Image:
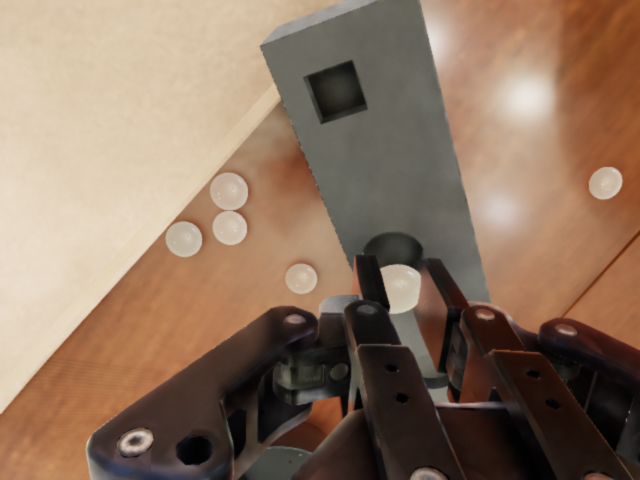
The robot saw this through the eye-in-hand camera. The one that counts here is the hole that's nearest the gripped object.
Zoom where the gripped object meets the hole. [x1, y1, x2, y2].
[340, 210, 460, 330]
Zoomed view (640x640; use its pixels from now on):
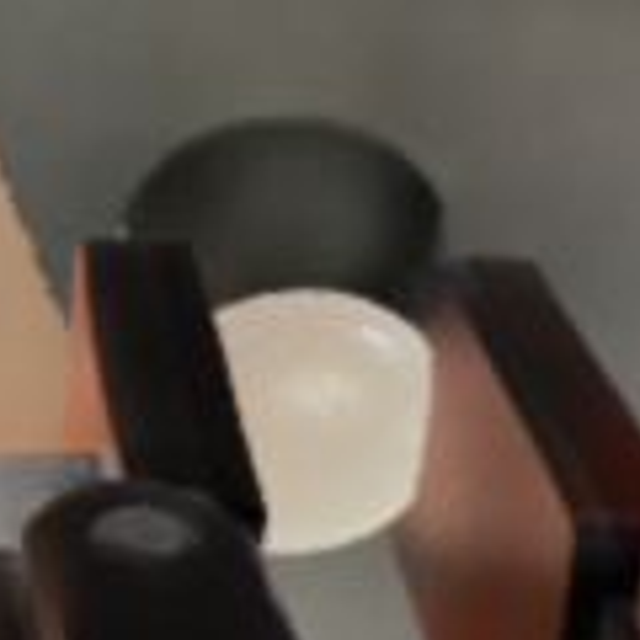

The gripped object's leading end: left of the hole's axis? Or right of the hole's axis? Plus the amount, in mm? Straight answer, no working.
0.0 mm

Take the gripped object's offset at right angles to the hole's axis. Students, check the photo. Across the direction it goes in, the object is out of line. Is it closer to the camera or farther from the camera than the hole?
Farther

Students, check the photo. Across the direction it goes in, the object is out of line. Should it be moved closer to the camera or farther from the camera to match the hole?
Closer

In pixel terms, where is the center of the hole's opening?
[282, 250]

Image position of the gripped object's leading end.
[286, 378]

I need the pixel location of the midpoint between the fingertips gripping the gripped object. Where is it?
[285, 397]

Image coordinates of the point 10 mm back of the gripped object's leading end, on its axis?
[306, 488]

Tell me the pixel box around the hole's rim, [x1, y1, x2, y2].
[119, 116, 449, 375]

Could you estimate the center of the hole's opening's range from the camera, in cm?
18.1 cm

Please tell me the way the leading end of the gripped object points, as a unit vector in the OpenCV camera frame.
[-0.01, -0.62, 0.79]

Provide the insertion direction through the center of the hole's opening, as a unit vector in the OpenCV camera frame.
[0.10, -0.55, 0.83]

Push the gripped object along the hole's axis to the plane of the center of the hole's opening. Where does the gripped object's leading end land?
[282, 270]
